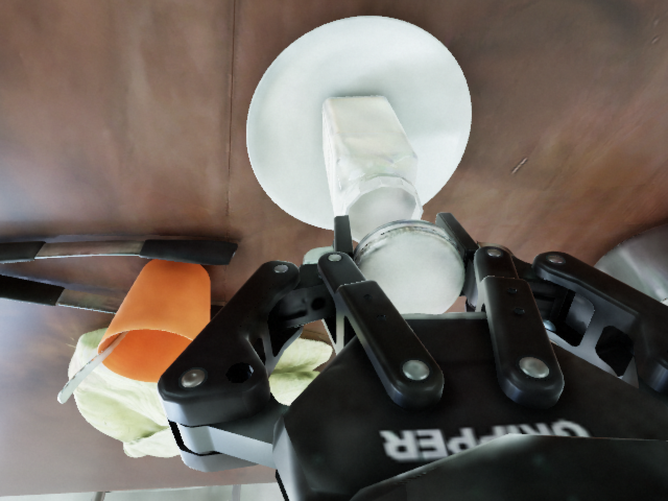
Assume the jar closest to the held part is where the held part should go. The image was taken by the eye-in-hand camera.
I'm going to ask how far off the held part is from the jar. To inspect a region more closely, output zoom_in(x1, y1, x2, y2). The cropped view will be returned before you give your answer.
zoom_in(260, 140, 510, 390)
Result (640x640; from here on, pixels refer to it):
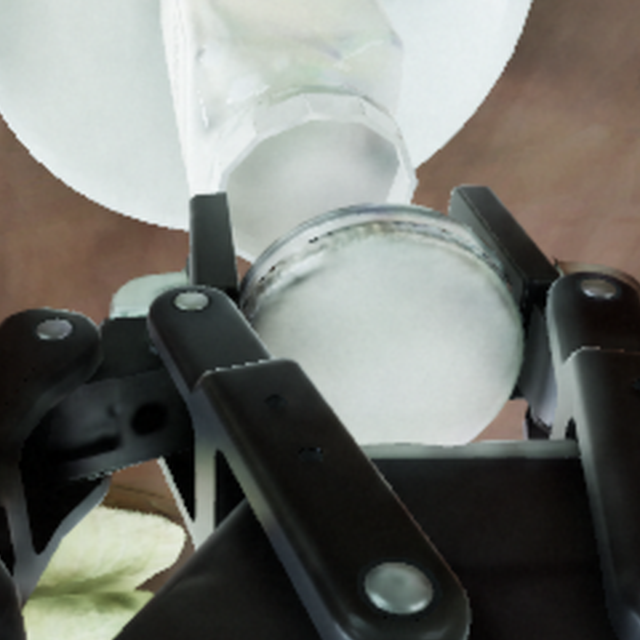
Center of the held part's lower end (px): (368, 330)
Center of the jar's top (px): (314, 199)
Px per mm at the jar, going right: 5.4
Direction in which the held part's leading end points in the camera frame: [-0.01, -0.48, 0.88]
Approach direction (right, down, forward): [-0.10, -0.69, 0.72]
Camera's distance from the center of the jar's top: 17.7 cm
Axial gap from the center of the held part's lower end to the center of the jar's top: 37.4 mm
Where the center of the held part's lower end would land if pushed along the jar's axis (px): (319, 184)
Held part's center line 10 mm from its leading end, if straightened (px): (384, 379)
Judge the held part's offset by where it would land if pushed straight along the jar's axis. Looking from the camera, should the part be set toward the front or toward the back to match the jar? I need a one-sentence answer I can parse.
It should be set toward the back.
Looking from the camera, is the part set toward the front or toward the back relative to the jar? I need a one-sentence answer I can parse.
It is set toward the front.
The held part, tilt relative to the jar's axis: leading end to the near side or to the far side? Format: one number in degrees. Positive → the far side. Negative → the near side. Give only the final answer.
15.7
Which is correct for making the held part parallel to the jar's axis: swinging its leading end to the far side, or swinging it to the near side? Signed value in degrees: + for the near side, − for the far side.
15.7
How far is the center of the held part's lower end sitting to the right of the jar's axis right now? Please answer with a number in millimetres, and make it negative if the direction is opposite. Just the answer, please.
1.7
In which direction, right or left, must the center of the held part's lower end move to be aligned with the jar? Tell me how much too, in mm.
1.7 mm left
